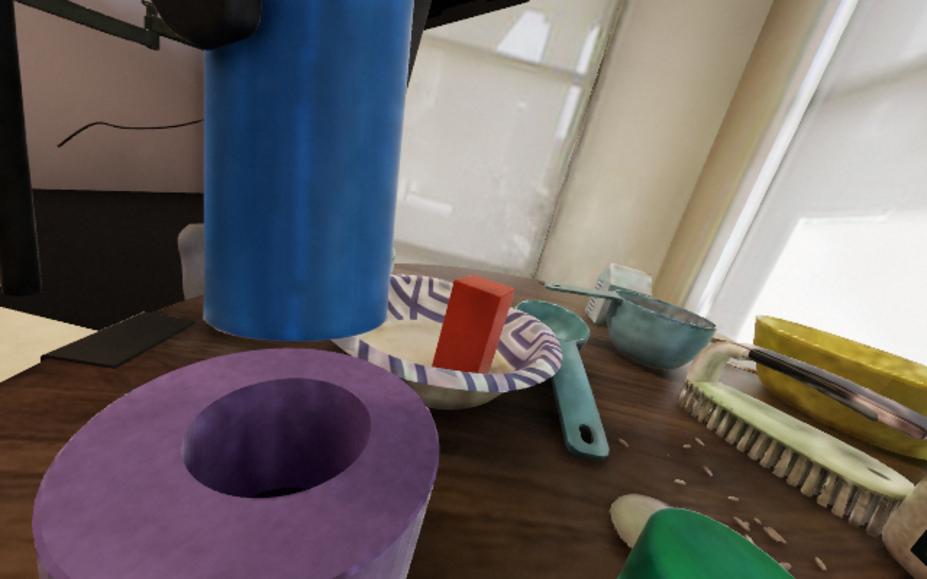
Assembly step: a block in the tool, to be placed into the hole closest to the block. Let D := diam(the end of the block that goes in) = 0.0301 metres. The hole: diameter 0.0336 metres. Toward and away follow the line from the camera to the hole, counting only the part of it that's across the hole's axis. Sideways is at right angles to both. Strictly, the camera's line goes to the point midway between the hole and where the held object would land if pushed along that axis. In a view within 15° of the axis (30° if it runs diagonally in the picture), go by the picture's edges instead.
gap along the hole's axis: 24.7 mm
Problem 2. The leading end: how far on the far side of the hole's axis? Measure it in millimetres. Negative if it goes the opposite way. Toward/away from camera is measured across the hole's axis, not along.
-0.2
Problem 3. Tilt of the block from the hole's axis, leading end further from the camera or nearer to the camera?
nearer
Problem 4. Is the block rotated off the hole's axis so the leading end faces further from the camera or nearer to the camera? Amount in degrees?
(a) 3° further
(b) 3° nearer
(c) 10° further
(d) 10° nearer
d
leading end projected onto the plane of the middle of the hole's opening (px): (291, 425)
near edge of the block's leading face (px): (300, 344)
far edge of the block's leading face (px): (308, 300)
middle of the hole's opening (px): (288, 424)
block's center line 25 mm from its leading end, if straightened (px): (323, 182)
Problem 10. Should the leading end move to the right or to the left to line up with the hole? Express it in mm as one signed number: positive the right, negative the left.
-0.5
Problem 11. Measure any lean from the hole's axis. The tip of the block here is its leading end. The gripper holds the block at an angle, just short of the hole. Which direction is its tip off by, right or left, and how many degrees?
Right, 5 degrees
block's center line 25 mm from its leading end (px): (310, 180)
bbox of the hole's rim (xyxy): [181, 378, 371, 498]
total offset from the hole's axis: 0.5 mm
